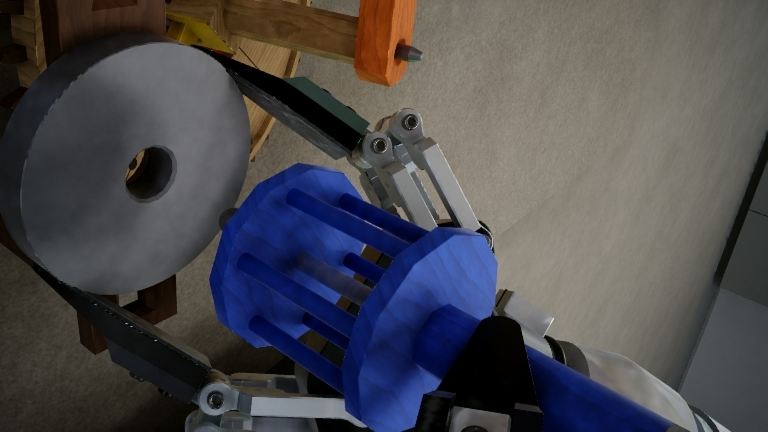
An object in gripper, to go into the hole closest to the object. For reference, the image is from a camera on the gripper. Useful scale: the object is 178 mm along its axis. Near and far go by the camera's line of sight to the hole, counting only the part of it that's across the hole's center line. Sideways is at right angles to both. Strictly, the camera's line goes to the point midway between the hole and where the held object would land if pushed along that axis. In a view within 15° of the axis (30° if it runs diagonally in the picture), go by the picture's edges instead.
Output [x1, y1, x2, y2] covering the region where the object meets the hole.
[80, 50, 320, 290]
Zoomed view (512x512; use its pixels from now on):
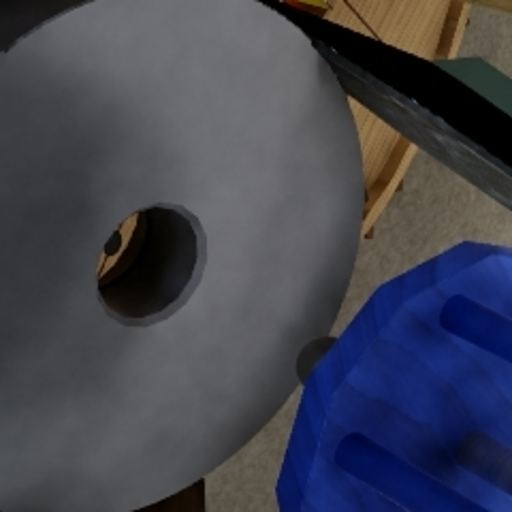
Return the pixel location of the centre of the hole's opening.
x=152, y=265
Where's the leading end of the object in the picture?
x=307, y=355
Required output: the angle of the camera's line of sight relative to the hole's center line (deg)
42.4°
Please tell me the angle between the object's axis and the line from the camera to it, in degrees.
44.4°
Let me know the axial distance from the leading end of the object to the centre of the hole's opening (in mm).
30.7 mm
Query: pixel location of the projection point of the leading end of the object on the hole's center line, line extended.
x=296, y=346
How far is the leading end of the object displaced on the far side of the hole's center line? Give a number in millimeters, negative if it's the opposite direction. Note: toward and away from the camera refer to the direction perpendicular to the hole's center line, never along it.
2.7
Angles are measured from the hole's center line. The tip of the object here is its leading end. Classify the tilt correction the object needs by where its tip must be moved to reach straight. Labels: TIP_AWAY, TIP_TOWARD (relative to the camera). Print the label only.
TIP_TOWARD
